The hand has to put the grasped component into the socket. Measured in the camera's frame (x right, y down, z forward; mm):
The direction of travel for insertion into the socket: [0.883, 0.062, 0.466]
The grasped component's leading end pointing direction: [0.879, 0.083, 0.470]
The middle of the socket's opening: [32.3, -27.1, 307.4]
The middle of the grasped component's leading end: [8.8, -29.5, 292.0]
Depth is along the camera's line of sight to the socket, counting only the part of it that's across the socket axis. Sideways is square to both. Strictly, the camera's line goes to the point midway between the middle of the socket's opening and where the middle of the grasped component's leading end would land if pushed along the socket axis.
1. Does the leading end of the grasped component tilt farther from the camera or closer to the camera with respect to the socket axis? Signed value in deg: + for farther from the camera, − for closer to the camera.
0.2
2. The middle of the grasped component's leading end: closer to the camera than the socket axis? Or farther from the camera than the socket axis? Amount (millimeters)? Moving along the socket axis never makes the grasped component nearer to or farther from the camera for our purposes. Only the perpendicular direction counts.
Closer, 2.5 mm
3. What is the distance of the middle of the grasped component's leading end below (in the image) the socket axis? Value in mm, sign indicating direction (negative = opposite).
-1.1
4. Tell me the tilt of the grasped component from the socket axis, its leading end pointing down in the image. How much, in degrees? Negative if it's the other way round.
1.2
